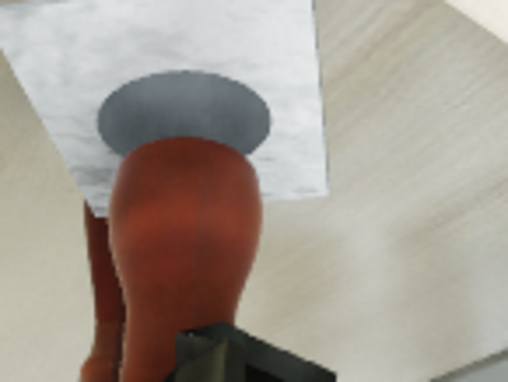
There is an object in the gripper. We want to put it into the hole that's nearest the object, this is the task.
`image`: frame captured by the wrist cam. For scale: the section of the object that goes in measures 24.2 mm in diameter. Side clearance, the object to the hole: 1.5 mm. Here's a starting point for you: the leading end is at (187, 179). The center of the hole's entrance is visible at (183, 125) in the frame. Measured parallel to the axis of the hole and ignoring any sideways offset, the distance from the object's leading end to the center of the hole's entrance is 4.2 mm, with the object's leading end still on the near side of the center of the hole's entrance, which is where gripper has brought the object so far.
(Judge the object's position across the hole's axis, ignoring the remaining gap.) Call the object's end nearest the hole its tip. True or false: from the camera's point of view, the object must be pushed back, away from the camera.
False
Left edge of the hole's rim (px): (96, 125)
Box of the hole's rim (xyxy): [96, 70, 271, 171]
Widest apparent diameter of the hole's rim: 175 px
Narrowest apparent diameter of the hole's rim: 101 px
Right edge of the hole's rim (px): (271, 125)
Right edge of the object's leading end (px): (259, 181)
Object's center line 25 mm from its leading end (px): (181, 318)
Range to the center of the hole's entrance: 13.3 cm
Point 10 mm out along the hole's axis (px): (184, 180)
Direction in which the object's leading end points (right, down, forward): [0.04, -0.84, 0.54]
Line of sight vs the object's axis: 54 degrees
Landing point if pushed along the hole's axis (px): (186, 157)
